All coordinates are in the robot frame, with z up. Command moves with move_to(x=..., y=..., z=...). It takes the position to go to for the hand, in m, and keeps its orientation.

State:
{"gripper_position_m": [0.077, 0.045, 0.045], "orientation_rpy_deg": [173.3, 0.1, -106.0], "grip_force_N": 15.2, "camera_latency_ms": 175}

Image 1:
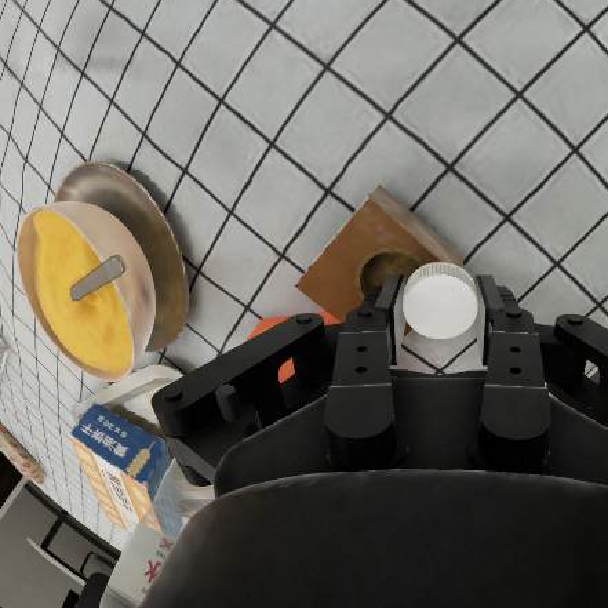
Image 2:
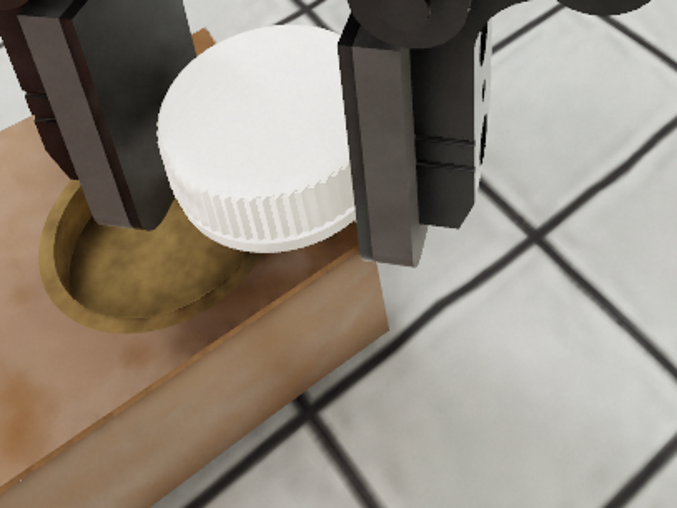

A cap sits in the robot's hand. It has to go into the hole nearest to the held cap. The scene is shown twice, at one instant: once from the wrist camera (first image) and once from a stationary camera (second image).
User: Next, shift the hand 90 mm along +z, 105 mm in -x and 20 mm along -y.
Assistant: move_to(x=-0.028, y=0.025, z=0.135)
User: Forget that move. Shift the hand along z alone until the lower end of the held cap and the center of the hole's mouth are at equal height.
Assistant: move_to(x=0.077, y=0.045, z=0.030)
